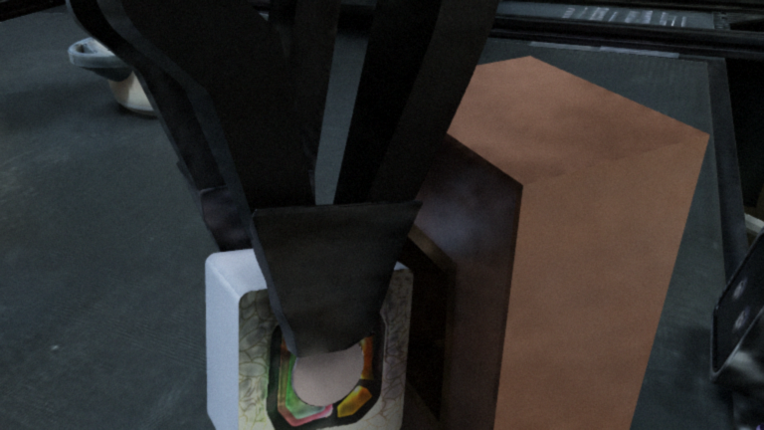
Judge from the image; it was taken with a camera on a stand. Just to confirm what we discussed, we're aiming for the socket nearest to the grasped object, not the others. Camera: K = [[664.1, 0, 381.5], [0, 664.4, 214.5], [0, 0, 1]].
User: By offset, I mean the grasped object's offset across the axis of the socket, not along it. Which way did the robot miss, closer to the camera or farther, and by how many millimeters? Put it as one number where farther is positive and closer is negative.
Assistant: +3.8 mm
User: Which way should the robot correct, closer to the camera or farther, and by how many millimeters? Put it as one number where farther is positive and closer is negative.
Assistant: -3.8 mm
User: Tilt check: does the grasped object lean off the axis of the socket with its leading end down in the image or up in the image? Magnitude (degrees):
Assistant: down, 7 deg
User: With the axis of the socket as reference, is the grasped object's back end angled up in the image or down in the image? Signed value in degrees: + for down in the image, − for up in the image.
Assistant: -7
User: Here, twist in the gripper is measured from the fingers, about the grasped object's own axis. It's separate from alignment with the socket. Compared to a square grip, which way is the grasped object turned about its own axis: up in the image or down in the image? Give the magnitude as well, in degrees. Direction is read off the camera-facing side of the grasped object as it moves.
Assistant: down, 3 deg
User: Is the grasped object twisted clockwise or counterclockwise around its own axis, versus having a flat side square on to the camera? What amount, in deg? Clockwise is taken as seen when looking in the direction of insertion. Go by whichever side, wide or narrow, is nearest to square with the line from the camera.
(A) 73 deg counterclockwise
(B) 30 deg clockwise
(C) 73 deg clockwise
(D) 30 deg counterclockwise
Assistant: B
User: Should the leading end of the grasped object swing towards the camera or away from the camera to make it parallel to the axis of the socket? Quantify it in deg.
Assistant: towards, 8 deg
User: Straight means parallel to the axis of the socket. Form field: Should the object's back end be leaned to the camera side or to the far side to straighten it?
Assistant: The back end should be leaned 8° to the far side.
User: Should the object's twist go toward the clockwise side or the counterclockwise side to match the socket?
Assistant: clockwise
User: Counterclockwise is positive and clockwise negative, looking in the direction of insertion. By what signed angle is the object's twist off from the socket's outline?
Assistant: +11°
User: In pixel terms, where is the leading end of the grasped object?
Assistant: (382, 331)
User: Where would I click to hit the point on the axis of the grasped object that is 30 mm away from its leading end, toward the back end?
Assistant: (254, 356)
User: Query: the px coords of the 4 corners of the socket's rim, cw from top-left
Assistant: (390, 219), (449, 277), (440, 423), (389, 356)
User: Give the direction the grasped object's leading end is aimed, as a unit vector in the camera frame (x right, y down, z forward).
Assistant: [0.87, -0.09, 0.49]
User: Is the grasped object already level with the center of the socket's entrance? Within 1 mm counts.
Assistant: no
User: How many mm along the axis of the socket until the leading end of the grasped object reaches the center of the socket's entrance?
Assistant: 6.8 mm
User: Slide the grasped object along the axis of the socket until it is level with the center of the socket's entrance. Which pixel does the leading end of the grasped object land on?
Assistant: (408, 322)
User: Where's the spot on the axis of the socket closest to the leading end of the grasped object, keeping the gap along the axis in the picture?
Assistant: (388, 331)
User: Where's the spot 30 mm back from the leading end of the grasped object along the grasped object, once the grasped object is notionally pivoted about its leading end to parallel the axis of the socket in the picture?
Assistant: (254, 375)
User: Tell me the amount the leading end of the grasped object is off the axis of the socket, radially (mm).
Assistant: 3.8 mm
